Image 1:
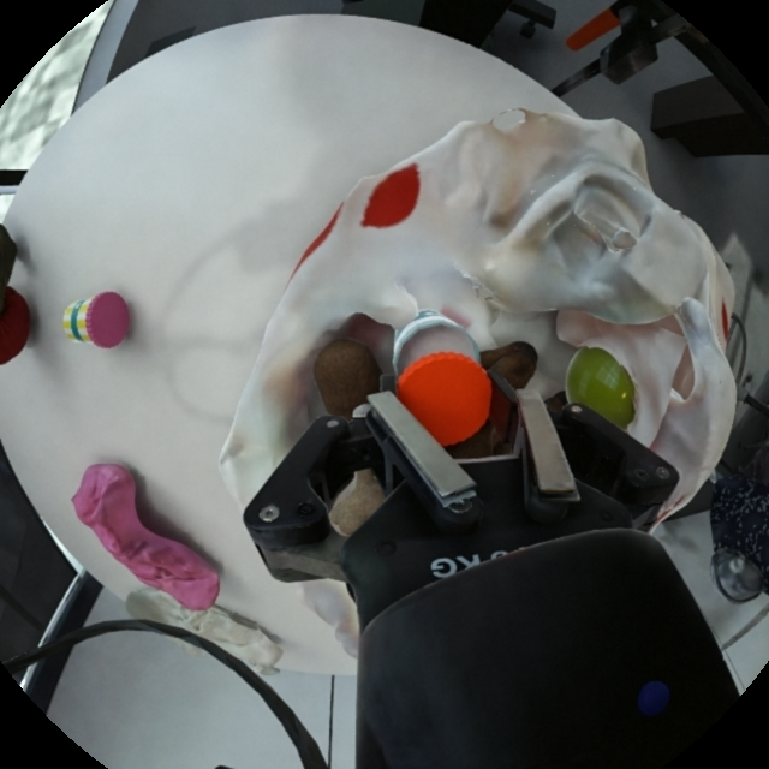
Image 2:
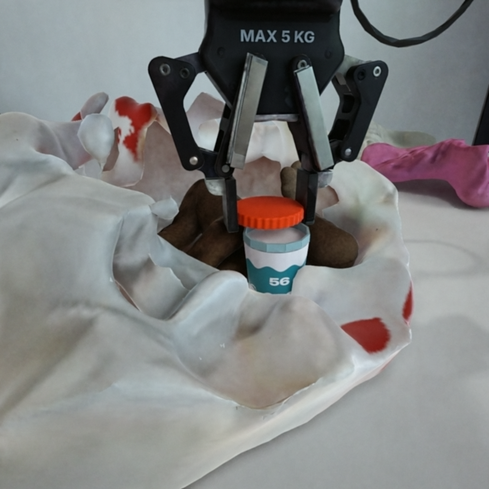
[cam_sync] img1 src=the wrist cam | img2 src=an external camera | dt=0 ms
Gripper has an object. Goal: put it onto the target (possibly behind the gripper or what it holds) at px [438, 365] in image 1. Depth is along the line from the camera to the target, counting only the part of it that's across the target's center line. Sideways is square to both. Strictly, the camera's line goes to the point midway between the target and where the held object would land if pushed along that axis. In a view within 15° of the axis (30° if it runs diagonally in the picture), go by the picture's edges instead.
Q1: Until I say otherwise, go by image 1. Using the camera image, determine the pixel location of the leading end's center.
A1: [442, 397]

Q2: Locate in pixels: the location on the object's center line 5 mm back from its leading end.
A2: [444, 402]

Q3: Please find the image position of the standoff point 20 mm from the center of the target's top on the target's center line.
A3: [446, 381]

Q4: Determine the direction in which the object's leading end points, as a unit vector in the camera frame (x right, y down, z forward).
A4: [-0.02, -0.43, 0.90]

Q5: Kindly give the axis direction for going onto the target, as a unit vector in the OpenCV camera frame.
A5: [-0.03, -0.42, 0.91]

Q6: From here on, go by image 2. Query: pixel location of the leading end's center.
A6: [267, 216]

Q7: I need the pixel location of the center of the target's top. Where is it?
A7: [276, 229]

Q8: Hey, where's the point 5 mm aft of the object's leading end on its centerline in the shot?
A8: [267, 209]

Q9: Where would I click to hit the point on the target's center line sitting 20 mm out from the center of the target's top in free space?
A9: [276, 202]

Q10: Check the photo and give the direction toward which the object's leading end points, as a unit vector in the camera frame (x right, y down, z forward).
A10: [0.02, 0.90, 0.43]

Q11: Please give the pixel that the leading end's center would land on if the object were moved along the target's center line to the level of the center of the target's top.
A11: [267, 221]

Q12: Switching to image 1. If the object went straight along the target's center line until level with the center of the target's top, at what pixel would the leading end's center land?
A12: [441, 394]

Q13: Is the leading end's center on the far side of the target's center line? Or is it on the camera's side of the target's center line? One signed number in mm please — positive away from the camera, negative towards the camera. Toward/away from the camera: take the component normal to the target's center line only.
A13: 15.7

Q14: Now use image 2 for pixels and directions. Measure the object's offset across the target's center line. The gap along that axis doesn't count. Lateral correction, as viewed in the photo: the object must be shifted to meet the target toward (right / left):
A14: Right
